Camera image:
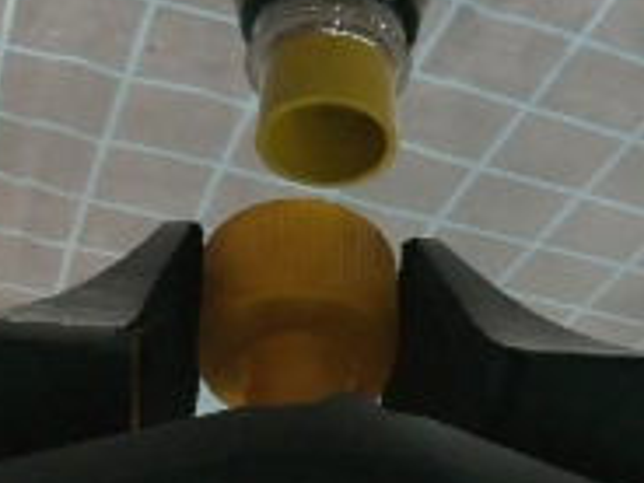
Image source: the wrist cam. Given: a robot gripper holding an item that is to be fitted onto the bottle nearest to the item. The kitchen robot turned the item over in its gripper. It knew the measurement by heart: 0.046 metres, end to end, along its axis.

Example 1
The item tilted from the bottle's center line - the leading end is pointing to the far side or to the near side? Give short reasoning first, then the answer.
If it were straight, the item would be seen about 56° from end-on
It's seen about 44° from end-on
Its back end leans 56 - 44 = 12° to the near side, so its leading end points to the far side
So: far side

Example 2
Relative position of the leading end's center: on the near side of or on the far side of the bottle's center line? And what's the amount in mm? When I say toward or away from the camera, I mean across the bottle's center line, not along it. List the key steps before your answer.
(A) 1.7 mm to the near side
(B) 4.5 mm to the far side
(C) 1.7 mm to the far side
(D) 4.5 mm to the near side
Leading end at [298, 272], bottle at [326, 144]
Gap along the axis ≈ 30.4 mm
Pushed straight on, it lands at [304, 126]
Its miss has a component of 16.6 px to the near side
Scale that way ≈ 3.72 px/mm
Offset = 16.6 / 3.72 = 4.5 mm
So: D
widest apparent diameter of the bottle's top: 143 px
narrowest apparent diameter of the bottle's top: 92 px
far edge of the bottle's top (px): [324, 188]
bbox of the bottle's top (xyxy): [254, 96, 397, 188]
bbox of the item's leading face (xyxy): [199, 196, 397, 340]
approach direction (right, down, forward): [0.00, -0.83, 0.55]
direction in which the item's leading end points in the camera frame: [-0.03, -0.69, 0.72]
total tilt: 13 degrees
